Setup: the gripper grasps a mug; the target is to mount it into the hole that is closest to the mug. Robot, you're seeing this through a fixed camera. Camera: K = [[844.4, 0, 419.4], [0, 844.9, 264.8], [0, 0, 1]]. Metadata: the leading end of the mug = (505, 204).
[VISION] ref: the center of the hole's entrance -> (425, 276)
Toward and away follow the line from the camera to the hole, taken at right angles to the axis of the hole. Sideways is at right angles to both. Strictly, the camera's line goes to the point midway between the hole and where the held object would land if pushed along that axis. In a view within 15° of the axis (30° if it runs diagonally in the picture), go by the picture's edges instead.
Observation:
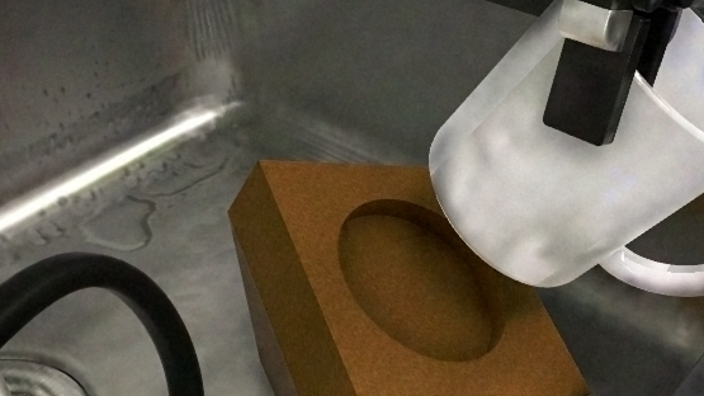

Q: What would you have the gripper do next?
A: Swing the mug's rear end 5° left, pivoting on its leading end. Shift the mug 4 mm left and 19 mm to the near side. Then guide it straight in.
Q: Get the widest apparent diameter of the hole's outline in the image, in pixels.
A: 196 px
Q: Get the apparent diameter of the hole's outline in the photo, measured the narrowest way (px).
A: 127 px
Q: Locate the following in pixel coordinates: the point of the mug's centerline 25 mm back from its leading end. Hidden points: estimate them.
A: (548, 167)
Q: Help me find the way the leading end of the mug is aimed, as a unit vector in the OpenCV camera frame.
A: [-0.57, 0.51, 0.65]
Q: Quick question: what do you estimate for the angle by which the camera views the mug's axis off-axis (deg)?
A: 56°
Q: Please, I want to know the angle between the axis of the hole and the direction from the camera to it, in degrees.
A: 50°
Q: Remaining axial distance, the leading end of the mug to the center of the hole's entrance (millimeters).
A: 38 mm
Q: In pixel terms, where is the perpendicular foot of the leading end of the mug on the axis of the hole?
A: (478, 218)
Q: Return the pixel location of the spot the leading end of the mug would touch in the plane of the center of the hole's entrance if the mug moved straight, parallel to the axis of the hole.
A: (453, 261)
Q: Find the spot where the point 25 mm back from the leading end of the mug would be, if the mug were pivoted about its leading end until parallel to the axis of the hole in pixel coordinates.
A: (544, 162)
